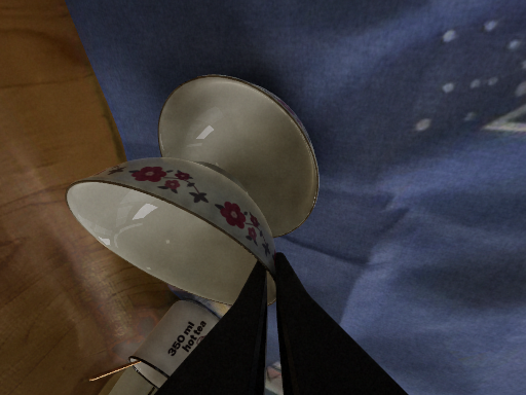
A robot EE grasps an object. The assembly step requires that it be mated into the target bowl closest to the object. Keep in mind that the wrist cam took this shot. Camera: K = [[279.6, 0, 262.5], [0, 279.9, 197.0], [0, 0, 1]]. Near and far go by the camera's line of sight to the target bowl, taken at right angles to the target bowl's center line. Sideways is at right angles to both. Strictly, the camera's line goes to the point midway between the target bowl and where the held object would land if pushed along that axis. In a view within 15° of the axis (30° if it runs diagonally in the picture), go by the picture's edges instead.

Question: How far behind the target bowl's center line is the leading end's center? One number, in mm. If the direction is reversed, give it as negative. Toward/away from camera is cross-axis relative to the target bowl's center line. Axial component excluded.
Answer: 5.3

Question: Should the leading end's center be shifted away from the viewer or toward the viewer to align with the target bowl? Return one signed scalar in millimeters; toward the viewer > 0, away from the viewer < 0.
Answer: 5.3

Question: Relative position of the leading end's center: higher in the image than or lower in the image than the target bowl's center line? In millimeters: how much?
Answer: lower, 0.8 mm

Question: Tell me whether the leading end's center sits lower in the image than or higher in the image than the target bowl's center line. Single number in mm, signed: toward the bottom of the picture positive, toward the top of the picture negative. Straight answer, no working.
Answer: 0.8

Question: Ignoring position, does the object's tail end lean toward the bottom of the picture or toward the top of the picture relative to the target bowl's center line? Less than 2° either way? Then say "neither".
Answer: down
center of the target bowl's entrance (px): (230, 170)
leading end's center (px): (213, 190)
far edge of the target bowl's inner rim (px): (194, 206)
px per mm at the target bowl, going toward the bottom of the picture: 2.0
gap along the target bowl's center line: 13.0 mm
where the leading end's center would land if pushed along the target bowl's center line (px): (226, 176)
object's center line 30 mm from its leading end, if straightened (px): (173, 229)
